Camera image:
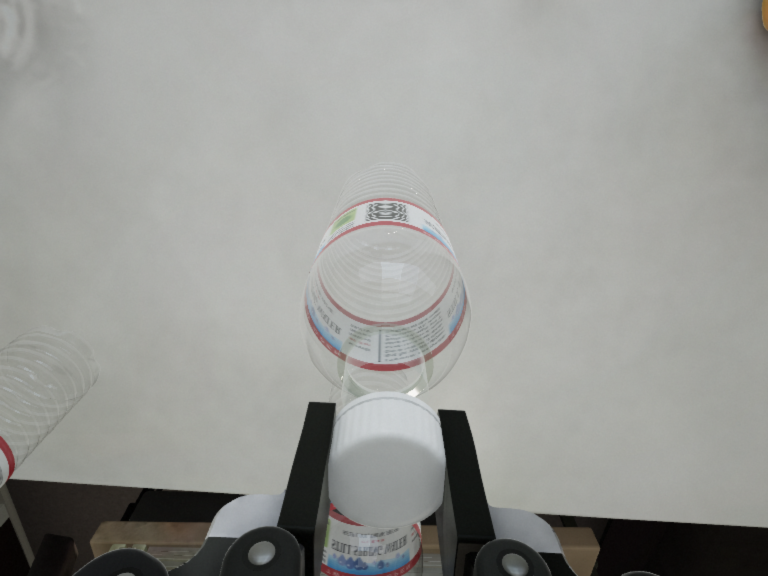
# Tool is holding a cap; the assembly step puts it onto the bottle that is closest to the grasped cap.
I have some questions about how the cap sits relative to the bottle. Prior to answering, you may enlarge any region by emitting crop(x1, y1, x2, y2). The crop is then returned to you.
crop(250, 280, 540, 570)
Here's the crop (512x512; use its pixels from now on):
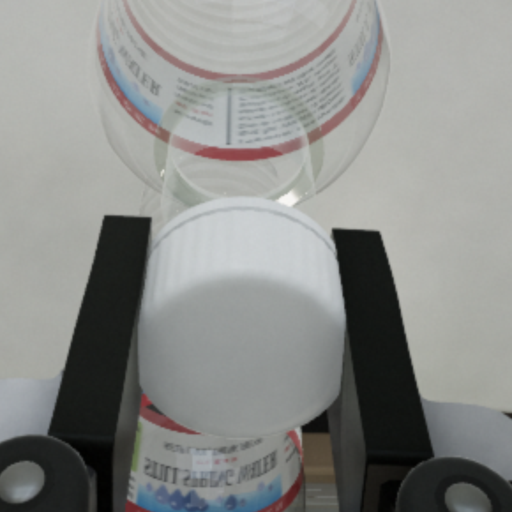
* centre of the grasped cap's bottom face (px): (242, 282)
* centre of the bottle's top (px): (238, 154)
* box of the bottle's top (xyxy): [154, 80, 323, 220]
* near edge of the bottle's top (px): (239, 80)
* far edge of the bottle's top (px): (238, 222)
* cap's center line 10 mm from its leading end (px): (241, 333)
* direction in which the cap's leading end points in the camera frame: [0.01, -0.35, 0.94]
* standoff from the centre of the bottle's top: 29.8 mm
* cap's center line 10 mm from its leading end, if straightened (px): (242, 339)
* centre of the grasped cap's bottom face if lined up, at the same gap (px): (237, 281)
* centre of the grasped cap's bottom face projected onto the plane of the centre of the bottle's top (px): (242, 155)

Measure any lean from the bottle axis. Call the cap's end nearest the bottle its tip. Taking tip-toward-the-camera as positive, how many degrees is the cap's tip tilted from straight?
-5.3 degrees

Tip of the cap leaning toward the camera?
No

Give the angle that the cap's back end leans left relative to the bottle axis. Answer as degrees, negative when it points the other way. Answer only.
0.3
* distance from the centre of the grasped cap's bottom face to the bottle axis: 0.7 mm
